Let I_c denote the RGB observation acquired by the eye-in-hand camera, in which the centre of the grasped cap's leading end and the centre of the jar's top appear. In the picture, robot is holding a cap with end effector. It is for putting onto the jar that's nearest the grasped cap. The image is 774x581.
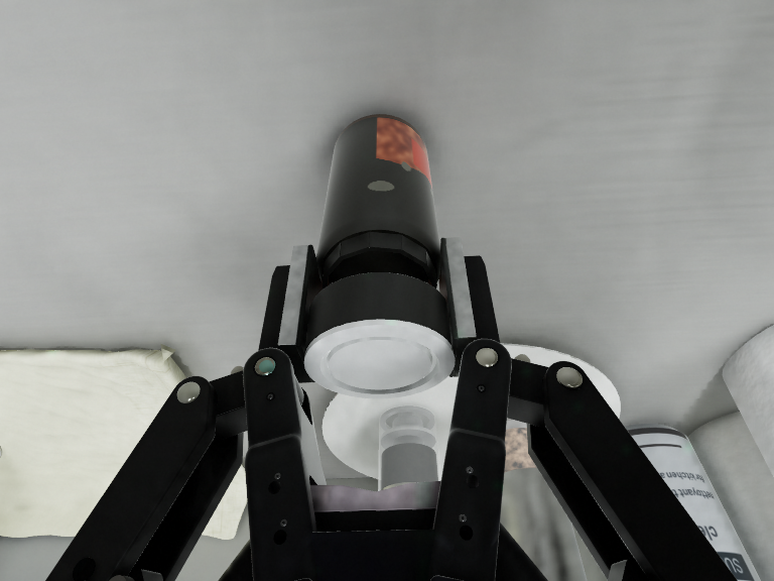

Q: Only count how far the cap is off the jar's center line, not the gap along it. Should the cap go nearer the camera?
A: Yes
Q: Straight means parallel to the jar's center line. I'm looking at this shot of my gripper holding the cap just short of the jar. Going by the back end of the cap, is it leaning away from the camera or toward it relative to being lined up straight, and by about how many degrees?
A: Away from the camera, 7°
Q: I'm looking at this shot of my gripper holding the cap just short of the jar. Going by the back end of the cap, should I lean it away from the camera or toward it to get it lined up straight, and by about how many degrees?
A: Toward the camera, 7°
